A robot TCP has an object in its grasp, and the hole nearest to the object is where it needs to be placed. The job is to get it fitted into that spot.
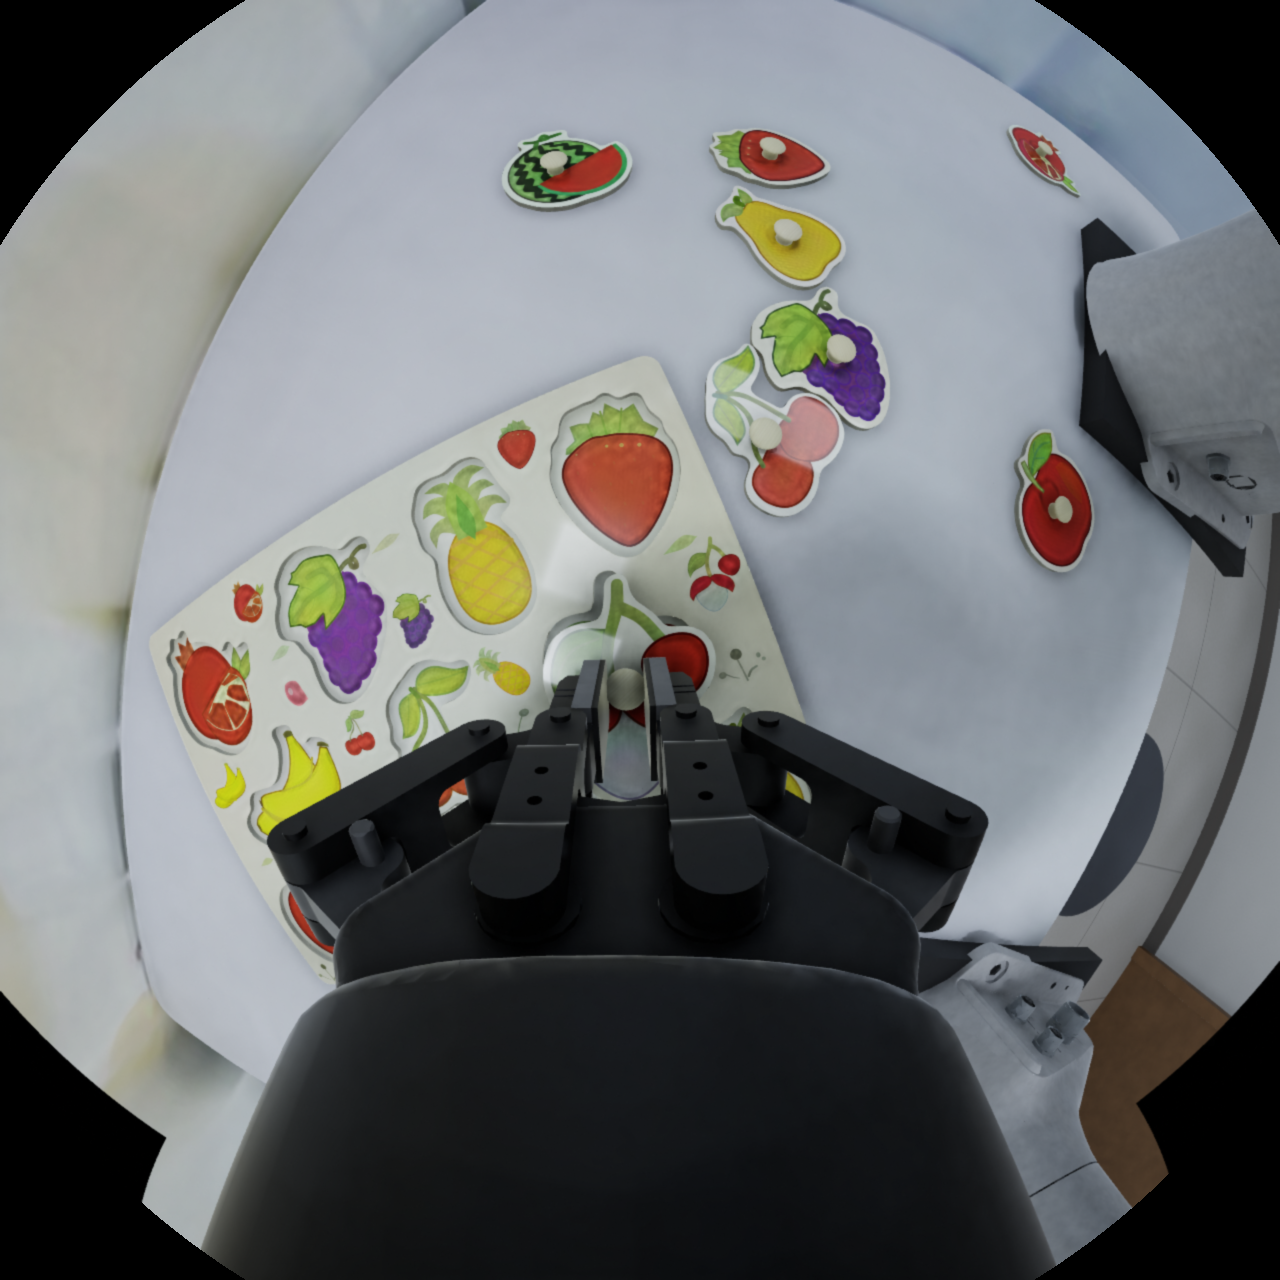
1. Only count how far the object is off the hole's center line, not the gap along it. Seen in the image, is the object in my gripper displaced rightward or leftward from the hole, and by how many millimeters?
Rightward, 3.9 mm
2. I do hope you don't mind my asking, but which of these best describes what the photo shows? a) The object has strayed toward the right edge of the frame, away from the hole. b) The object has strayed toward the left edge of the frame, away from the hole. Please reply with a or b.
a
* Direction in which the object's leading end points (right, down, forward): [-0.01, -0.02, 1.00]
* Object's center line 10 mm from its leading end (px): (621, 698)
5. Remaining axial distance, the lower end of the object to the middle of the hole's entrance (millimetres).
Unclear when looking along the axis: about 24 to 44 mm. A look from the side would help.
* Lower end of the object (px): (622, 694)
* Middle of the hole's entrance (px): (613, 677)
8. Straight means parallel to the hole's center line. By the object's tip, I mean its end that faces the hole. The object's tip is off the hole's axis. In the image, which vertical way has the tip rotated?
Down
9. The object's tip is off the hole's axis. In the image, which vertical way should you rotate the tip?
Up
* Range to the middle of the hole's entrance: 19.7 cm
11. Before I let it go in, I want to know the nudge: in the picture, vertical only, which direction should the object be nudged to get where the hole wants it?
Up
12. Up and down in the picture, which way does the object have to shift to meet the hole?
Up
